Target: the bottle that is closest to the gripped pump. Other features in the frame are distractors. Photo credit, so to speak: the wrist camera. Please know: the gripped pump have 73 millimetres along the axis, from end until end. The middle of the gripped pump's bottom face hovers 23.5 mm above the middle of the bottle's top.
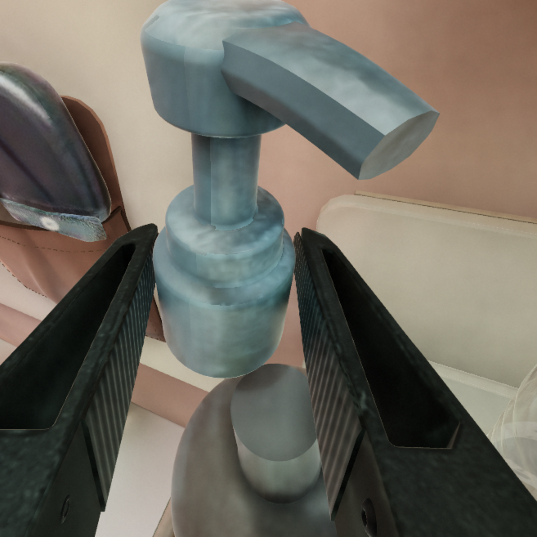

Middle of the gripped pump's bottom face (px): [223, 319]
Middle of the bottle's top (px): [275, 407]
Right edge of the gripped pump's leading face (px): [281, 315]
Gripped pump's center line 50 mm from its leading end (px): [226, 145]
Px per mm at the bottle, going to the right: 3.9
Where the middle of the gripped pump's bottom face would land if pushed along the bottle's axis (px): [232, 370]
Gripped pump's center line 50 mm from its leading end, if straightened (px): [190, 141]
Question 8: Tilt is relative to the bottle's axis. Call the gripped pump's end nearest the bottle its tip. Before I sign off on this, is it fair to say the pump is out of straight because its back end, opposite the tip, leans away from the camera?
No
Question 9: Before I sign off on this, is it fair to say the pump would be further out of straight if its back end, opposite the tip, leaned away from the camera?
No
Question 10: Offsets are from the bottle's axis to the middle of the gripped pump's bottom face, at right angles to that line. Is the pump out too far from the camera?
Yes
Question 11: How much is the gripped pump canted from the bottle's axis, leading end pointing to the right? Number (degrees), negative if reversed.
-6.9
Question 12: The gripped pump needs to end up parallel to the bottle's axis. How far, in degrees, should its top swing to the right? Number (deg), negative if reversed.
-6.9
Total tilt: 7.4 deg
